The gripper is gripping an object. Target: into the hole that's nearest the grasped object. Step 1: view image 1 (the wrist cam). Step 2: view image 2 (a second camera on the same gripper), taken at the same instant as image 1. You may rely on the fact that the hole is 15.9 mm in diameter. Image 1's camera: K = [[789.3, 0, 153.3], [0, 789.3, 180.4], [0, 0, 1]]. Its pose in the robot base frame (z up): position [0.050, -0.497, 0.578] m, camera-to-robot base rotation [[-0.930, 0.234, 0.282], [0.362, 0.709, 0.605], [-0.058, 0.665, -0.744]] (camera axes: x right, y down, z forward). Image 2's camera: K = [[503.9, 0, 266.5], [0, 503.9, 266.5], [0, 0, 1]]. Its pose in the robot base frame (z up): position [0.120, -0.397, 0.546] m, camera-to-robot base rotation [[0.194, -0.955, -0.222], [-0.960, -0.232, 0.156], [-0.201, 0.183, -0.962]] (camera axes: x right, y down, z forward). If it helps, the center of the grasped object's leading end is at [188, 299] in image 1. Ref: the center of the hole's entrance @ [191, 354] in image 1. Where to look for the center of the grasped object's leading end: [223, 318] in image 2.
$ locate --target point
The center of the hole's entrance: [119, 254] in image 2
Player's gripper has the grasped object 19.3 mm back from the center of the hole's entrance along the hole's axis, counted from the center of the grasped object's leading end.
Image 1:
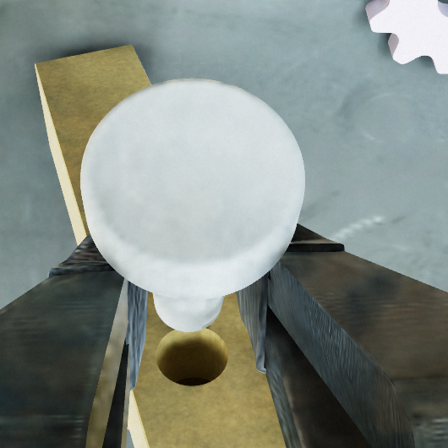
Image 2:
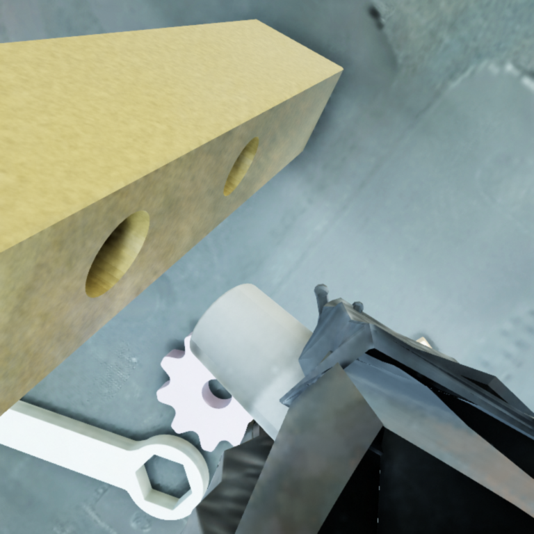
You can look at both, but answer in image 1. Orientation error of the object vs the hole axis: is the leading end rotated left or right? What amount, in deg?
1° left
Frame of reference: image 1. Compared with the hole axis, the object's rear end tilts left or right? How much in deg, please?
1° right
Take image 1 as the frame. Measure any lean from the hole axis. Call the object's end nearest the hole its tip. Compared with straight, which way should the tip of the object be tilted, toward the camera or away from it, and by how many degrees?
Toward the camera, 21°
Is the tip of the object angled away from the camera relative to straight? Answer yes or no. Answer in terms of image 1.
yes
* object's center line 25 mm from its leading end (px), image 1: [189, 251]
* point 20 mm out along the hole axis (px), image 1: [189, 295]
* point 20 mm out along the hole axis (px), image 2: [227, 321]
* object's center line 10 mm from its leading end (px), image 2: [270, 361]
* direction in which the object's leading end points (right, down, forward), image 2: [-0.71, -0.58, 0.40]
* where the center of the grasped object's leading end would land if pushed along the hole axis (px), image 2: [118, 253]
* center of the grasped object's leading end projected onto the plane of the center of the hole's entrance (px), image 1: [190, 356]
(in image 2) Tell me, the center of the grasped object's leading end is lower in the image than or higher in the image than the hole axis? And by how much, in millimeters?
0.1 mm higher
